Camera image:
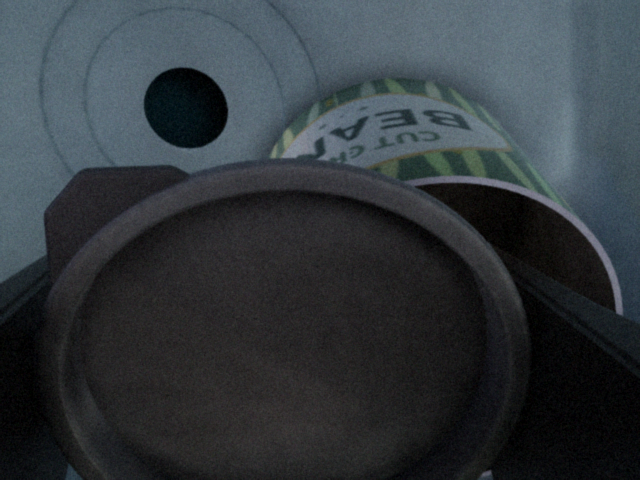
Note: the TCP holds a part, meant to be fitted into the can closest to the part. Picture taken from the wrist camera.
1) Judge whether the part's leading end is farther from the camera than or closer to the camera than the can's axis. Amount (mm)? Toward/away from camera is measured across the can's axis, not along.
Closer, 12.2 mm
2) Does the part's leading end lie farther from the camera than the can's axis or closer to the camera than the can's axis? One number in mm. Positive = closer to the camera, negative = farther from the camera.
12.2
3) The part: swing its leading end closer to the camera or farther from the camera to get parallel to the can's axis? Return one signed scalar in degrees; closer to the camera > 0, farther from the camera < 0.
-1.0
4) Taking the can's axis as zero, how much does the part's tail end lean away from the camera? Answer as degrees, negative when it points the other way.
1.0
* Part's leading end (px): (286, 350)
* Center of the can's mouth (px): (434, 350)
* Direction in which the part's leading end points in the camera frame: [-0.05, -0.48, 0.88]
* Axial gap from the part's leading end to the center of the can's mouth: 10.1 mm
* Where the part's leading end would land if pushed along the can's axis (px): (286, 311)
